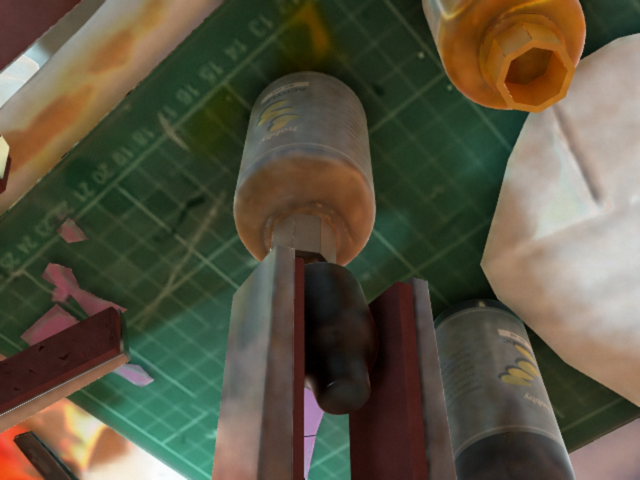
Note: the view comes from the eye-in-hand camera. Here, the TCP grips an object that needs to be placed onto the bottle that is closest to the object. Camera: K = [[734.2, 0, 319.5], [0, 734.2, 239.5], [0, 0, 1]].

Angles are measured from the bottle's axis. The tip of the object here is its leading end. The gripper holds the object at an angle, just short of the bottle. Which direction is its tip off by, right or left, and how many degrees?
Left, 12 degrees

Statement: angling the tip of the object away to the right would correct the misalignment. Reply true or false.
true

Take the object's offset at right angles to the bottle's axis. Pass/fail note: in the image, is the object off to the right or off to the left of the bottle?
Off to the right

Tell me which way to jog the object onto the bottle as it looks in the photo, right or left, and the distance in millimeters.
Left, 3 millimeters

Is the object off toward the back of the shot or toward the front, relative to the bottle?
Toward the back

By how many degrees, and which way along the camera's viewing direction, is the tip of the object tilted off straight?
3° toward the camera
